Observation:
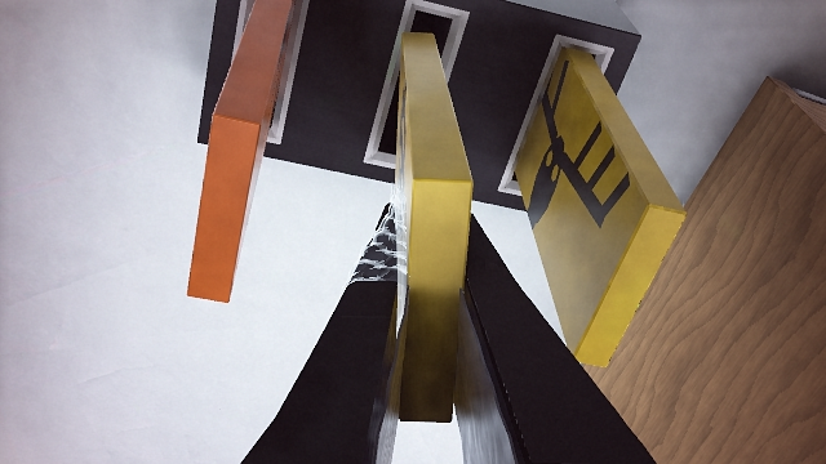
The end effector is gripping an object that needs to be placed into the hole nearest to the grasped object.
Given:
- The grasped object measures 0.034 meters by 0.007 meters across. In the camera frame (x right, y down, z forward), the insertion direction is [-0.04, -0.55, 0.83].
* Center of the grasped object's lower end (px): (413, 108)
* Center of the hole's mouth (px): (413, 91)
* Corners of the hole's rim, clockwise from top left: (412, 6), (458, 18), (414, 166), (372, 157)
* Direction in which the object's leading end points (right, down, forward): [-0.03, -0.41, 0.91]
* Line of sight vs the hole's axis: 24°
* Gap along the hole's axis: 5 mm
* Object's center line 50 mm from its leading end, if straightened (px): (426, 231)
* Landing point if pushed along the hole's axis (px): (412, 99)
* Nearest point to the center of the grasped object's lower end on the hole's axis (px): (414, 100)
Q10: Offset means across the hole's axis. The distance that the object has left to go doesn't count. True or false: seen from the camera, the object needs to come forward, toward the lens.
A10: True
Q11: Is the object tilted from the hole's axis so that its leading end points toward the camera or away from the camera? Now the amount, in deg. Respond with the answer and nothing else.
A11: Away, 10°
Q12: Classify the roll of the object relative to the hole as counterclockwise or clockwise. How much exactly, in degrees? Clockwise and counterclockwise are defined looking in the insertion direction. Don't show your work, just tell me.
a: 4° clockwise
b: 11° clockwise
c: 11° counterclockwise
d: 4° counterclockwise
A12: c
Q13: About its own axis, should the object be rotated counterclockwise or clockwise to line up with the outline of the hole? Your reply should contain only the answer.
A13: Clockwise
